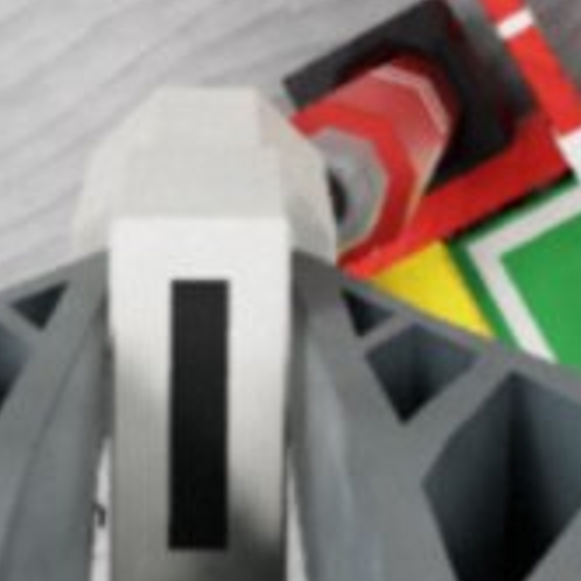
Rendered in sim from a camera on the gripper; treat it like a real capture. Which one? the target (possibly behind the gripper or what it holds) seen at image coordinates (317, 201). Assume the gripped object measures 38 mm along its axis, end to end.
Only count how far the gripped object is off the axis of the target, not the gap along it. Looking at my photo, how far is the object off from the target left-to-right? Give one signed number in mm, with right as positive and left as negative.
-7.5 mm
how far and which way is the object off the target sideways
7.5 mm left
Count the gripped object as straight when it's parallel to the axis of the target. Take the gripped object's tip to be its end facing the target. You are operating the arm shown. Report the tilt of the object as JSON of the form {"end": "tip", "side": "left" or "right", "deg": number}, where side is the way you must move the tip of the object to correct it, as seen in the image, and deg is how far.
{"end": "tip", "side": "right", "deg": 9}
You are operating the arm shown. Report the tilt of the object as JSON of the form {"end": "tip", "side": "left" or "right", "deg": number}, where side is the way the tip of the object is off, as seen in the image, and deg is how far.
{"end": "tip", "side": "left", "deg": 9}
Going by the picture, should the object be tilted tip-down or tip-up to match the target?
tip-down
